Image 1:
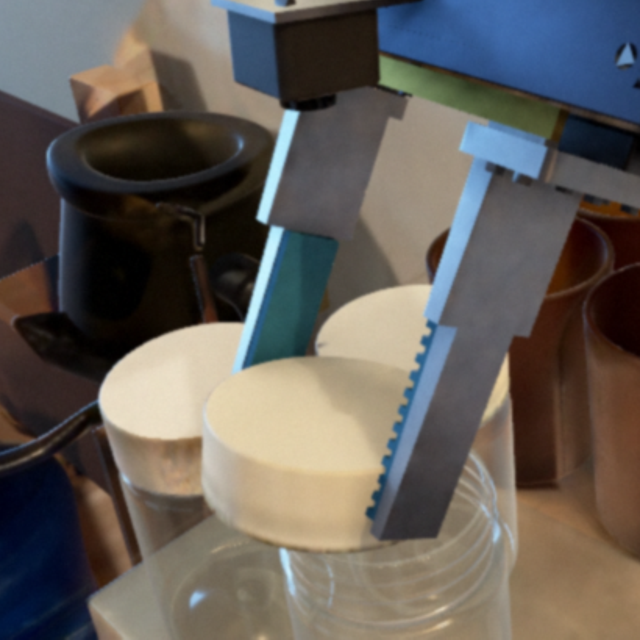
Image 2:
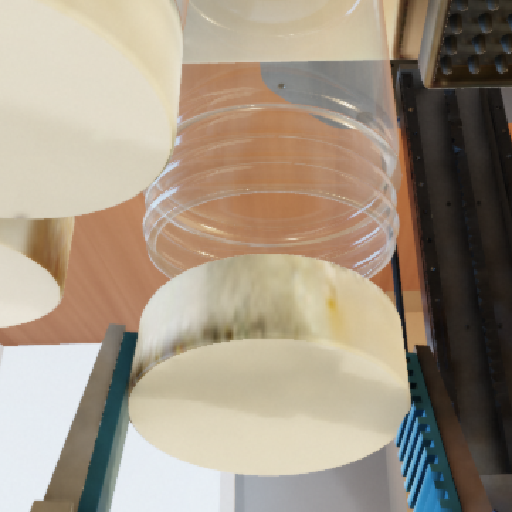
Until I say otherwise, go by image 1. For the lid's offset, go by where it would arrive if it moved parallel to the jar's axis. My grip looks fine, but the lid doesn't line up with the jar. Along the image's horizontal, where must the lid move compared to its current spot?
To the right of it.

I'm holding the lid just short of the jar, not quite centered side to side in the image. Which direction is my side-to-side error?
Leftward.

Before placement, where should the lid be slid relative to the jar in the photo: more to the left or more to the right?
It should be slid more to the right.

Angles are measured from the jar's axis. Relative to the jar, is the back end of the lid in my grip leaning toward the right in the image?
Yes

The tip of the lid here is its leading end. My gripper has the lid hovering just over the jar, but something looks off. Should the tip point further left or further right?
Further right.

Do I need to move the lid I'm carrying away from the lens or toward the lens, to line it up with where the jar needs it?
I need to move it away from the lens.

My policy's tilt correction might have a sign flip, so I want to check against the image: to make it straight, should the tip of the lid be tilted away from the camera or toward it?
The tip should be tilted away from the camera.

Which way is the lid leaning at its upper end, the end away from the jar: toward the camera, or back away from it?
Back away from it

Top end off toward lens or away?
away
